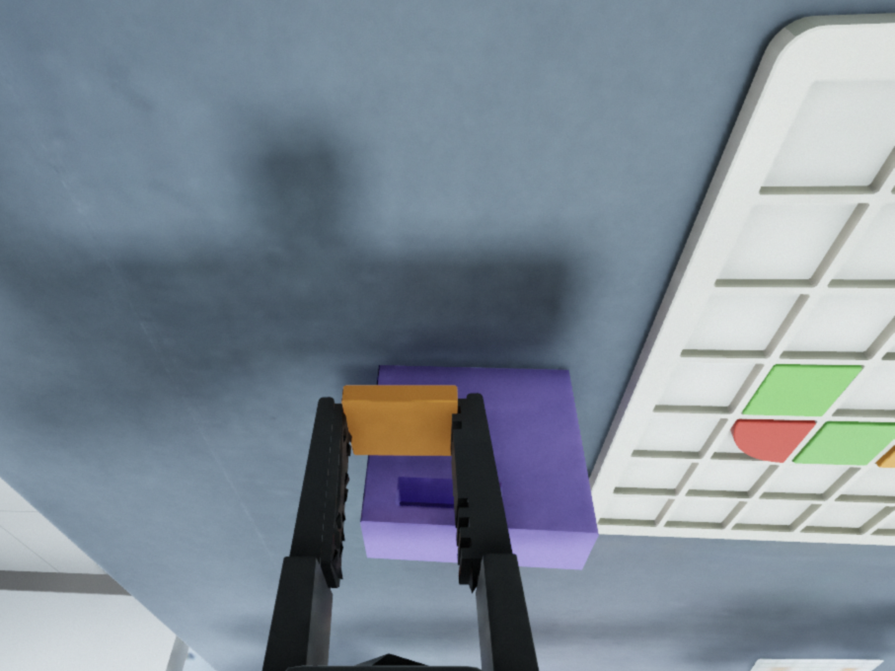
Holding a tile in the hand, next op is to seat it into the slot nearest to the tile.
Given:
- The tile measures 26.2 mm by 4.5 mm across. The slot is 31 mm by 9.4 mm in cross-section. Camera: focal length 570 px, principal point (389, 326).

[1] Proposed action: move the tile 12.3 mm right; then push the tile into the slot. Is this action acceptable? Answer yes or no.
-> No. Tilt the tile's tail end 4° farther from the camera, pivoting on its leading end. Twist it 2° clockwise, as seen from its tail end. Then make that move, and guide it straight in.

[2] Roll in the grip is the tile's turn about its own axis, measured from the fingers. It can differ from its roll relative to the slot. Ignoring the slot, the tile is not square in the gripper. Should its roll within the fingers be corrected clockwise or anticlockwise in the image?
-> Anticlockwise
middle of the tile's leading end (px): (403, 448)
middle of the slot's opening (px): (448, 493)
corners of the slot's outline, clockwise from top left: (397, 476), (501, 481), (503, 510), (395, 505)
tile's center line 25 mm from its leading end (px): (399, 395)
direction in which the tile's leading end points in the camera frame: [0.06, 0.64, 0.77]
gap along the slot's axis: 26.2 mm
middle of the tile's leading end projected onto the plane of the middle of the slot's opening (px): (406, 496)
